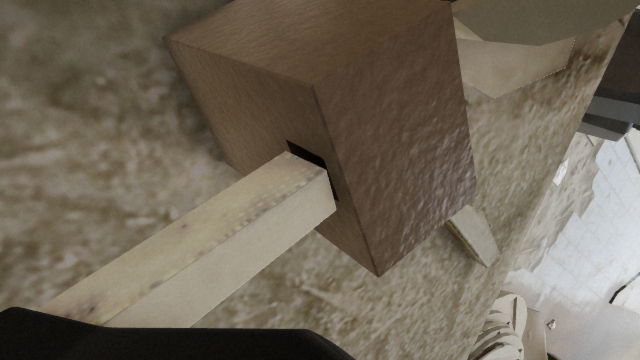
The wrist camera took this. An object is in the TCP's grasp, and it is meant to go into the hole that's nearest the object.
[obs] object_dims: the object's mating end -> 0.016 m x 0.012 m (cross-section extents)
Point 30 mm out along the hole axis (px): [205, 242]
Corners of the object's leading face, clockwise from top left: [285, 149], [327, 168], [340, 208], [299, 186]
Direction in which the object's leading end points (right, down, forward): [0.75, -0.53, 0.40]
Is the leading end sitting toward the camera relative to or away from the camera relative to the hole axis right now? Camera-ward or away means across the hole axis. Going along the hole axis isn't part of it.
Toward
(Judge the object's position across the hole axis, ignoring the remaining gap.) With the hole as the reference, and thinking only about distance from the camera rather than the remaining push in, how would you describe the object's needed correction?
Further from the camera
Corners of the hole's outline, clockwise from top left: [285, 138], [323, 159], [339, 202], [302, 178]
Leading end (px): [312, 178]
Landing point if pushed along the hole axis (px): [320, 172]
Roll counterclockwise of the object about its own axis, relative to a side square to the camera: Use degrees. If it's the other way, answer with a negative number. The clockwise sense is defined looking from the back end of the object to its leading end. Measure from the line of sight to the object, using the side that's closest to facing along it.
-36
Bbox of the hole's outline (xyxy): [285, 138, 339, 202]
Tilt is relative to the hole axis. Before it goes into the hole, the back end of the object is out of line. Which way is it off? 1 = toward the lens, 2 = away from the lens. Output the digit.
1
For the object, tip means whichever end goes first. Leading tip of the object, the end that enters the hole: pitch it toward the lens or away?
Toward the lens
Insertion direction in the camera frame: [0.77, -0.54, 0.33]
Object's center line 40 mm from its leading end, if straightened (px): [158, 284]
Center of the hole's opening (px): [311, 169]
